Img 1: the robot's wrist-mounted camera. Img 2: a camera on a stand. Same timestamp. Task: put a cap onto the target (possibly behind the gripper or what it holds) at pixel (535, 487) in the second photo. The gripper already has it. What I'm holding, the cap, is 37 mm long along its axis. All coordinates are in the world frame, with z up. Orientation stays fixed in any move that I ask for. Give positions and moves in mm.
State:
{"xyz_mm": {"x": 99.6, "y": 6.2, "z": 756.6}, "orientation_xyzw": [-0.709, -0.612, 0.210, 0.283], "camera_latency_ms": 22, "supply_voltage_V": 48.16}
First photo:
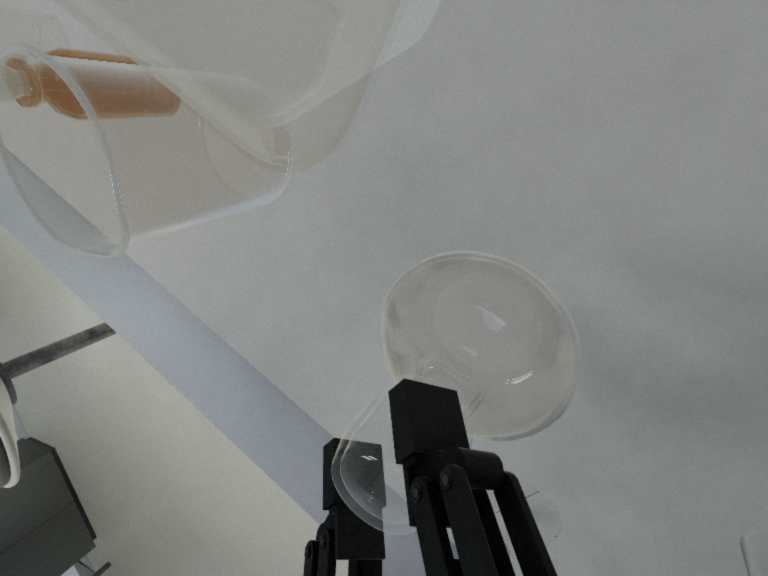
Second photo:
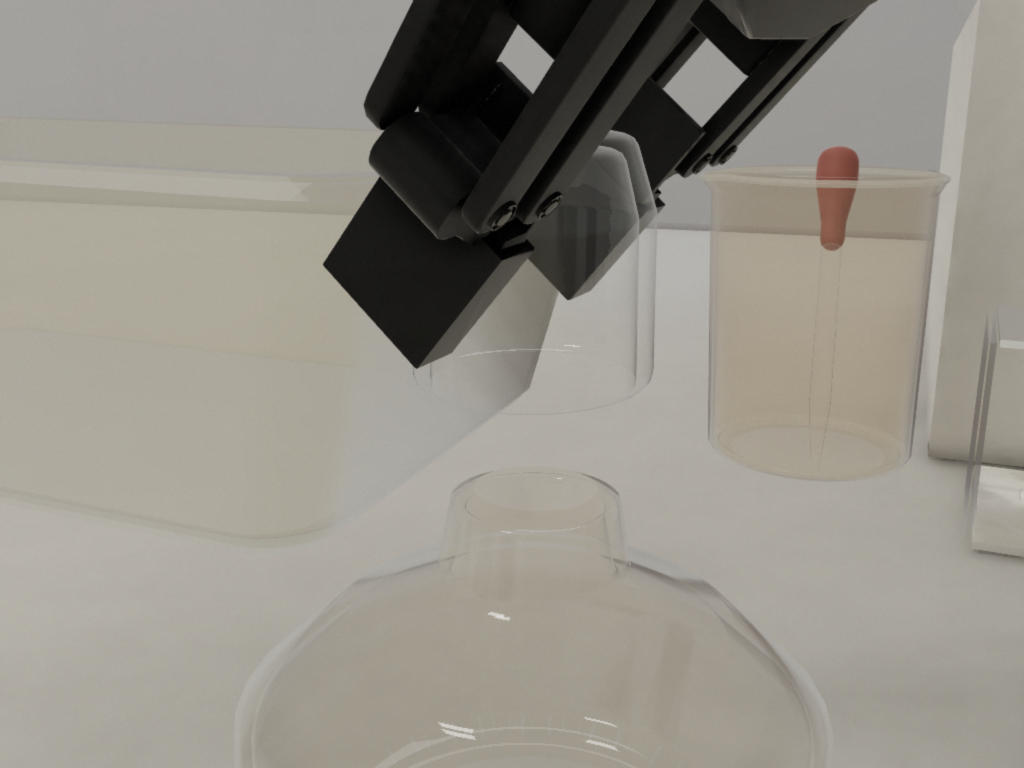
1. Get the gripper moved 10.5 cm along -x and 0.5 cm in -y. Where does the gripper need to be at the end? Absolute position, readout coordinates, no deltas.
{"x": -5.4, "y": 1.2, "z": 756.6}

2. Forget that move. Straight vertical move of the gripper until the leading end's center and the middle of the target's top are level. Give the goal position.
{"x": 99.6, "y": 6.2, "z": 741.6}

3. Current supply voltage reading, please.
48.16 V
